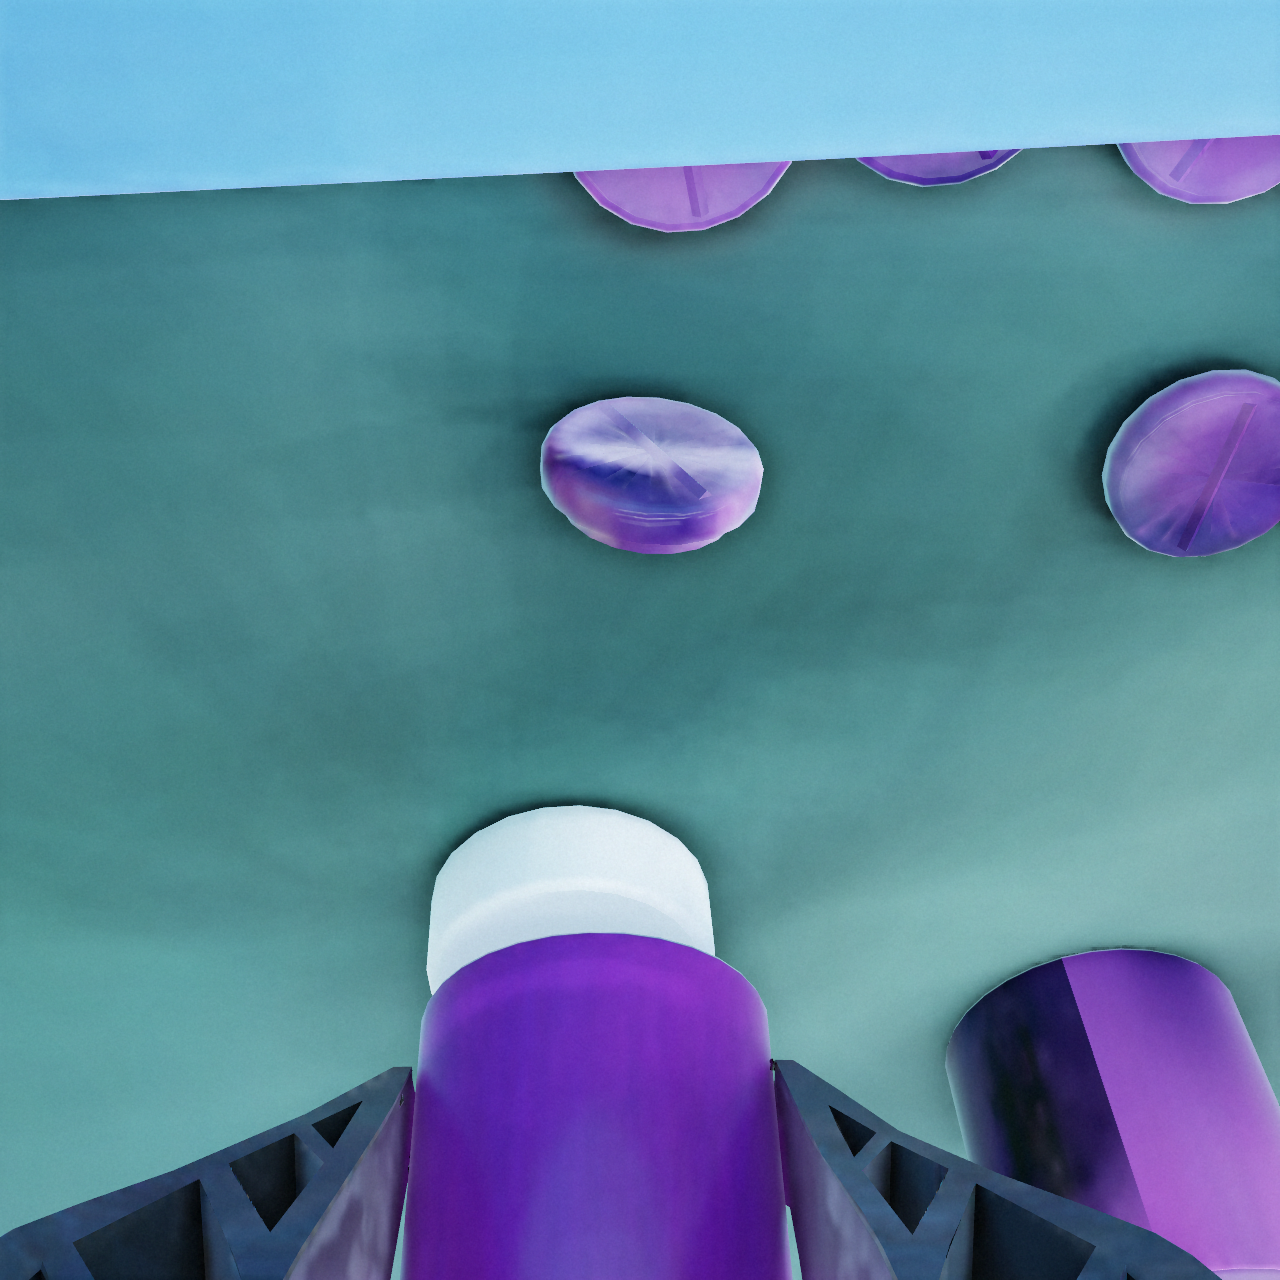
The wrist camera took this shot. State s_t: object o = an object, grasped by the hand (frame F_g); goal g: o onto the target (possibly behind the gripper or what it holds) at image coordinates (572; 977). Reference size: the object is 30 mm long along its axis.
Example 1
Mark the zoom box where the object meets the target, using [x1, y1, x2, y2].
[310, 700, 890, 1280]
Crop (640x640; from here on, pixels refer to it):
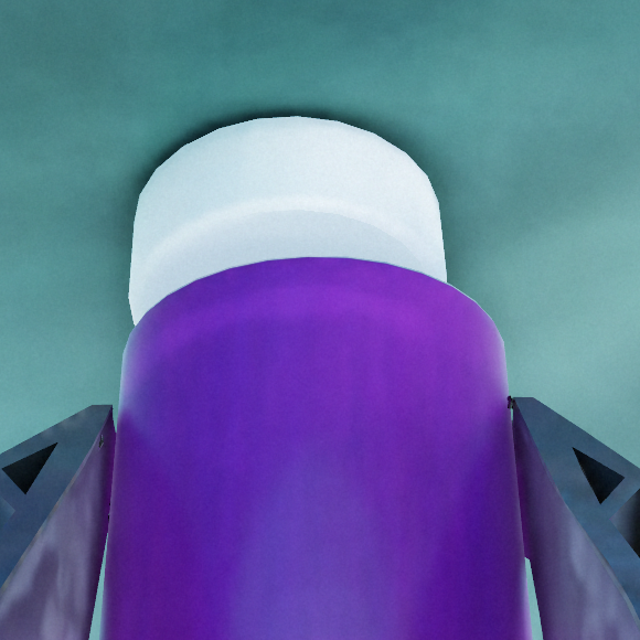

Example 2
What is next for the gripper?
Tilt the object's back end 6° closer to the camera, pivoting on its leading end. Shift the object 1.7 mm left and 3.0 mm closer to the camera. Then guide it straight on.

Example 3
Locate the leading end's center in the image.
[314, 362]

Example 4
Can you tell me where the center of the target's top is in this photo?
[289, 306]

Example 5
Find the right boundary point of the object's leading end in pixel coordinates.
[505, 359]

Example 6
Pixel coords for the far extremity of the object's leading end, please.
[316, 455]

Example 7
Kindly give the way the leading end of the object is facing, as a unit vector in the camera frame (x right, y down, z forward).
[-0.03, -0.71, 0.71]

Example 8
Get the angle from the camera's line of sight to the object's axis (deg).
59°

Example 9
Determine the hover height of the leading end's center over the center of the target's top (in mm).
2.7 mm

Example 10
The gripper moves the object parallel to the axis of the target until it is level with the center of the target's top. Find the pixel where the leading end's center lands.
[313, 331]
